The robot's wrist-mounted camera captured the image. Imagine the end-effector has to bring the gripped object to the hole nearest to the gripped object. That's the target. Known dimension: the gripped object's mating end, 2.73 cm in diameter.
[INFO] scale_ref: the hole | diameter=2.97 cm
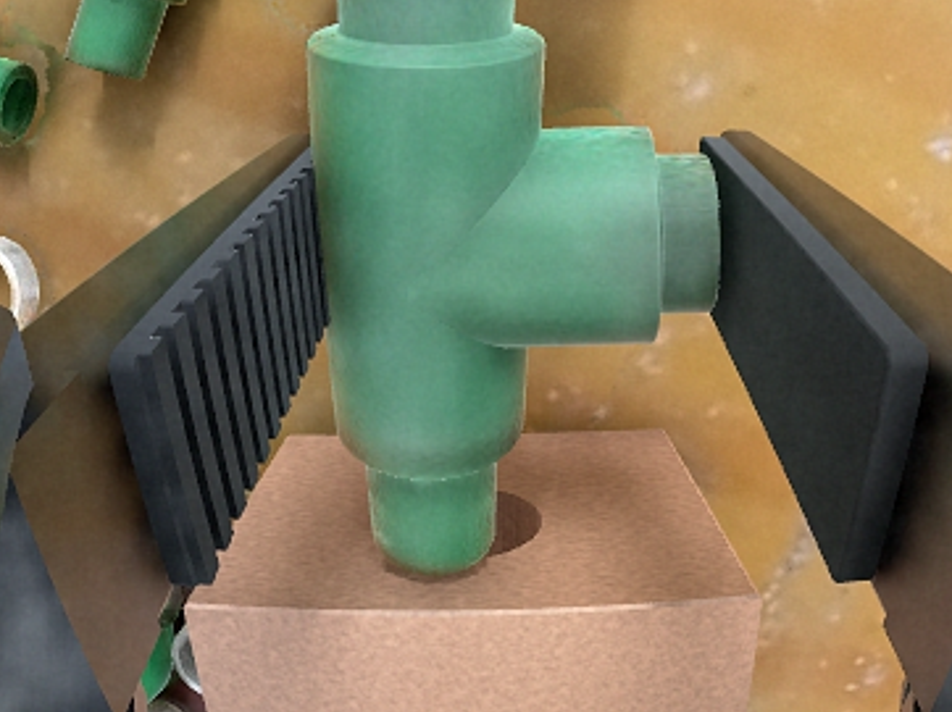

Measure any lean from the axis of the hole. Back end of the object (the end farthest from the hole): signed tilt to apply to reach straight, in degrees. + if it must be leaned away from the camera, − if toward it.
19.6°
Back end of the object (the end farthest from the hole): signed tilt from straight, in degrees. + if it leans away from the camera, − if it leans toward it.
-19.6°
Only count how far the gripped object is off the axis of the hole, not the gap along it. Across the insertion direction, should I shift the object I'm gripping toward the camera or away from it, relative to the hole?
I should shift it away from the camera.
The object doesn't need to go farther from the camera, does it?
Yes, it does.
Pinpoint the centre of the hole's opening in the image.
(460, 520)
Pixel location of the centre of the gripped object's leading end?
(433, 531)
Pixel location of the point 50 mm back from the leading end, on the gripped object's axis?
(422, 259)
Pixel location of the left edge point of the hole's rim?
(378, 523)
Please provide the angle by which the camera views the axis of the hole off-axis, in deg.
63.5 degrees
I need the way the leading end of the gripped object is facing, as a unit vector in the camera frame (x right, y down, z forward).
[-0.04, 0.86, 0.50]
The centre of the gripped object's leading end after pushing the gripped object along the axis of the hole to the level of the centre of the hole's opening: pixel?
(435, 561)
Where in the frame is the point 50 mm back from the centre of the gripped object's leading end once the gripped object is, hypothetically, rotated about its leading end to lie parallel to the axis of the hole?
(421, 223)
